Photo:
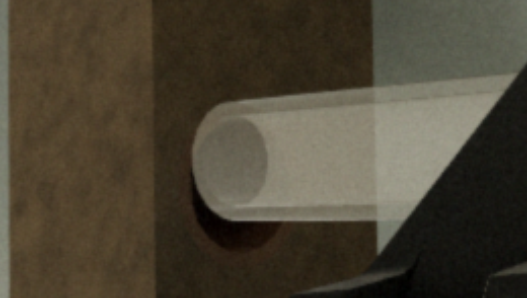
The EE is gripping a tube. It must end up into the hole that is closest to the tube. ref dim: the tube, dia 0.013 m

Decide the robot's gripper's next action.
Tilt the tube's tail end 3° to the near side, pivoting on its leading end. Move the tube 2.8 mm toward the bottom of the picture and 7.1 mm to the far side. Then slide it straight in.
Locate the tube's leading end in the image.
[236, 160]
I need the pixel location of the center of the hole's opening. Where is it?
[241, 185]
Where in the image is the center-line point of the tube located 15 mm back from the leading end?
[341, 154]
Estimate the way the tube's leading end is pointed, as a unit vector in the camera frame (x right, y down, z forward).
[-0.75, 0.06, 0.66]
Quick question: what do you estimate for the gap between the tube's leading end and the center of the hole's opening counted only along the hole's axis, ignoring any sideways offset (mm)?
7.2
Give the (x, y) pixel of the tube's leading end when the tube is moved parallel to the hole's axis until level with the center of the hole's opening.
[193, 163]
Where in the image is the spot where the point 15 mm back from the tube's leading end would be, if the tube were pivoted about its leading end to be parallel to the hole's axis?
[336, 155]
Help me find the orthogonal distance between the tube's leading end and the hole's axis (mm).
7.6
